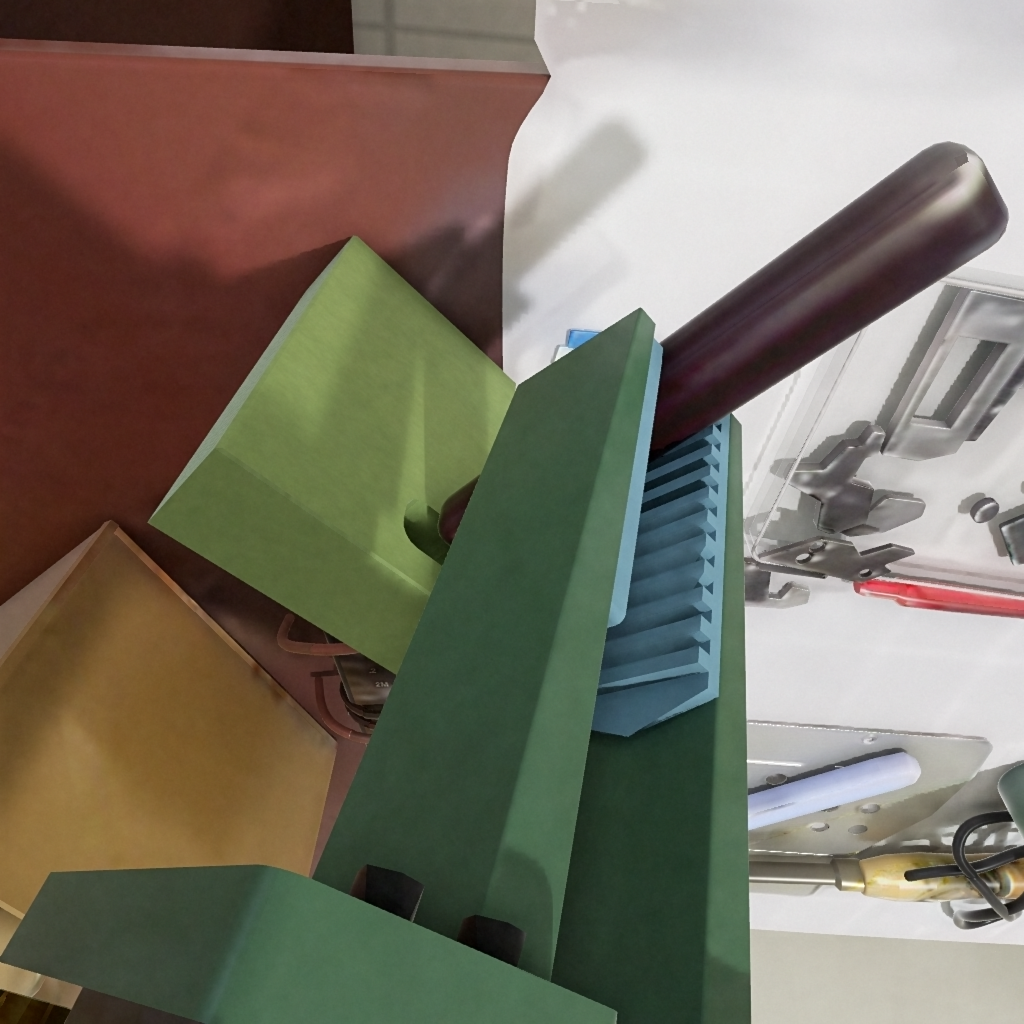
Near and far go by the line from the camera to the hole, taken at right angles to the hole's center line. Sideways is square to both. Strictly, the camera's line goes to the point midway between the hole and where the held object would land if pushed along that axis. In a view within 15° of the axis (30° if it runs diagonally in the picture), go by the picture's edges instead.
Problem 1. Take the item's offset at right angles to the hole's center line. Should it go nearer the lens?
Yes
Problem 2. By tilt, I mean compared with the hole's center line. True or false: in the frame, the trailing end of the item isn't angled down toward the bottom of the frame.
False
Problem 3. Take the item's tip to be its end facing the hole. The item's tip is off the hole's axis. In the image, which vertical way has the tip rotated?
Up
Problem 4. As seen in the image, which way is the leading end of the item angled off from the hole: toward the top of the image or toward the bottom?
top
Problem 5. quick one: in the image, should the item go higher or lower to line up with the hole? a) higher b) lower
a
